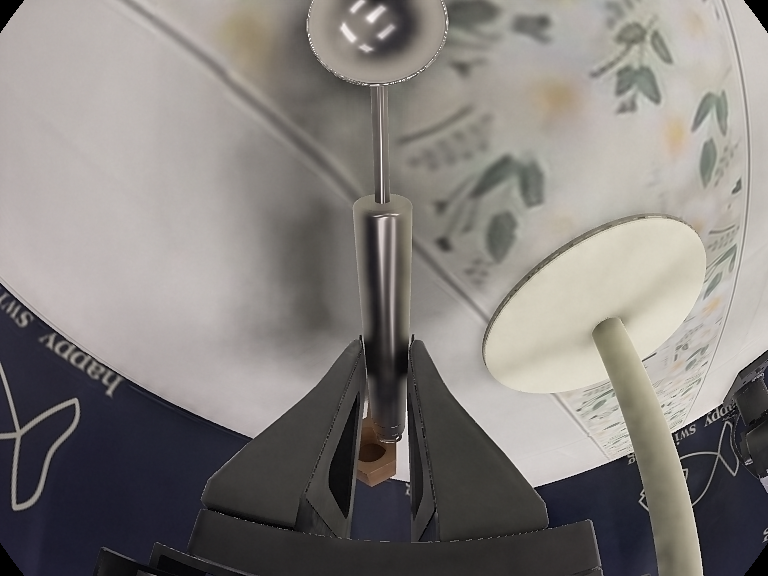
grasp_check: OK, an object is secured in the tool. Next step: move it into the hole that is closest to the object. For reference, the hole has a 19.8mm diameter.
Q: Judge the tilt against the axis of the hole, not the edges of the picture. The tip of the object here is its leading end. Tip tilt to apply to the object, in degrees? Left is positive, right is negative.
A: -2°
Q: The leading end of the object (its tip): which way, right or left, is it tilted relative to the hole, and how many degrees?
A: Left, 2°
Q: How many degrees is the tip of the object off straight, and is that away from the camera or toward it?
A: 10°, toward the camera
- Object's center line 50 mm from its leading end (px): [387, 384]
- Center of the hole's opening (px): [368, 444]
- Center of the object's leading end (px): [389, 442]
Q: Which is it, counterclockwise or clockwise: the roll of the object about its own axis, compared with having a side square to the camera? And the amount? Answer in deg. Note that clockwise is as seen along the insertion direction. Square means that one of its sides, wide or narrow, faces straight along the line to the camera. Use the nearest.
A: Clockwise, 3°
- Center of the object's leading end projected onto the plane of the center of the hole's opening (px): [389, 442]
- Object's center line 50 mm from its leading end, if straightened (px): [387, 402]
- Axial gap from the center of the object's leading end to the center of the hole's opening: 0.3 mm
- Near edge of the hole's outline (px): [370, 462]
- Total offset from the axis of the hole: 10.8 mm
